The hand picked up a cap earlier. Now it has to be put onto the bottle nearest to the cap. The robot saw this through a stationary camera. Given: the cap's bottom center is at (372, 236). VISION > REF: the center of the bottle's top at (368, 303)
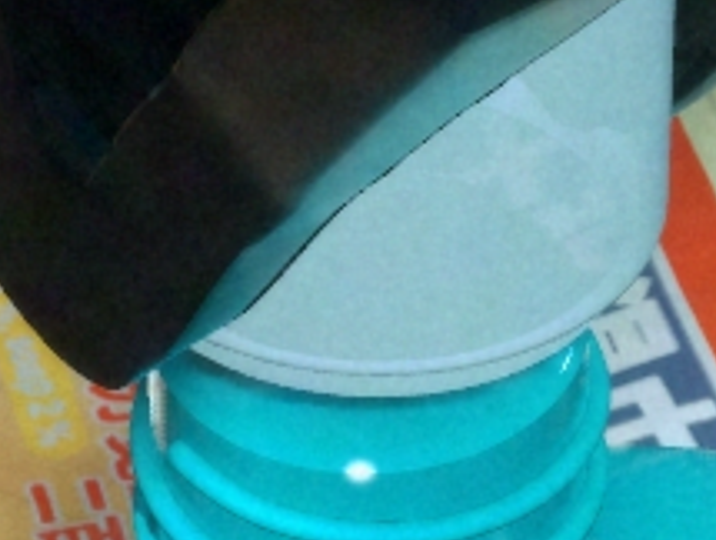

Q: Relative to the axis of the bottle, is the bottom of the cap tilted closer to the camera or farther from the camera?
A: closer
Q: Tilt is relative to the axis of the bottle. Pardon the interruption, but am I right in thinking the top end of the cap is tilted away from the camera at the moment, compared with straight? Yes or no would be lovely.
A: Yes
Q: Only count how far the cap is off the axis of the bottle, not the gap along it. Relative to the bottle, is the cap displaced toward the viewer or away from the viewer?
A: Away from the viewer
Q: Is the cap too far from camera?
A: Yes
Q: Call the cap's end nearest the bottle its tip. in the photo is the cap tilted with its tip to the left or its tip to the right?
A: left
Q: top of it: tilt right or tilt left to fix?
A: left
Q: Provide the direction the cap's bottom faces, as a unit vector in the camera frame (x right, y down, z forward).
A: [-0.06, 0.81, 0.58]
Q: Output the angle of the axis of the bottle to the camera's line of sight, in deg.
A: 46
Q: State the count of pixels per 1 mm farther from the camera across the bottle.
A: 11.7
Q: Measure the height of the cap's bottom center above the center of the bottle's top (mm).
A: 3
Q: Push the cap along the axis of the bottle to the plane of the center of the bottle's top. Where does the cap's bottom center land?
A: (373, 273)
